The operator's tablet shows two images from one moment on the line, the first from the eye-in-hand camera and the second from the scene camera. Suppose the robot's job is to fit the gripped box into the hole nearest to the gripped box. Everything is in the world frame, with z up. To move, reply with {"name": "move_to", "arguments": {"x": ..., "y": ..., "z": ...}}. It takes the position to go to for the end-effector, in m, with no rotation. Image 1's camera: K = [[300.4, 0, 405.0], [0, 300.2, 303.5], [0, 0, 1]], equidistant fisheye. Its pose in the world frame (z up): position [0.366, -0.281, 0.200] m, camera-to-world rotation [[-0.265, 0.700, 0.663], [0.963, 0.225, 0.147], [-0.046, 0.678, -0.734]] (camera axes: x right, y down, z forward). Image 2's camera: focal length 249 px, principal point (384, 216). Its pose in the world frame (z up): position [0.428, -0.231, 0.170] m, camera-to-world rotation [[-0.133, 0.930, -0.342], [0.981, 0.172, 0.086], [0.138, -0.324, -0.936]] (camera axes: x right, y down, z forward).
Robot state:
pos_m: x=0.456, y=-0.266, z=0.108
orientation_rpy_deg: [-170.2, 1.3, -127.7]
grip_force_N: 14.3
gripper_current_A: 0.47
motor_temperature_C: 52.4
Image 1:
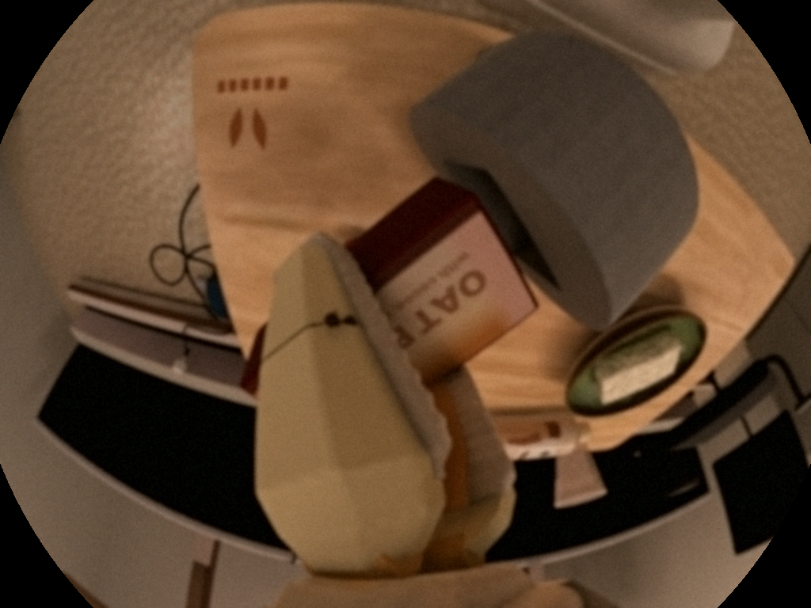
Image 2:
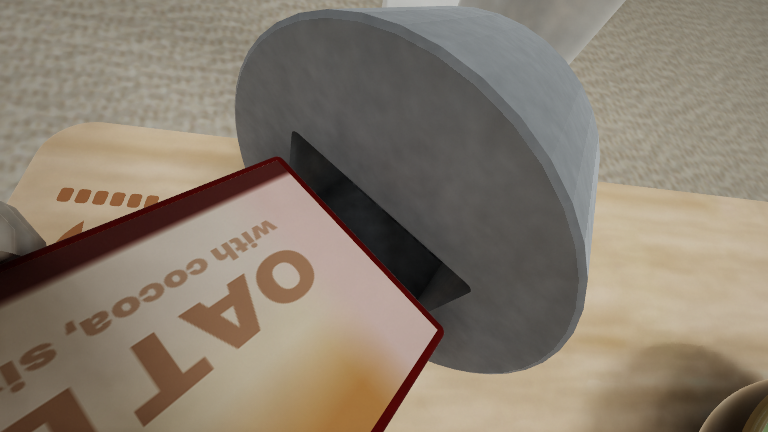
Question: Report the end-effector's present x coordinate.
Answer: 0.456

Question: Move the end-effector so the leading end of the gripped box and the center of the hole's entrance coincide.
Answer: {"name": "move_to", "arguments": {"x": 0.448, "y": -0.263, "z": 0.106}}
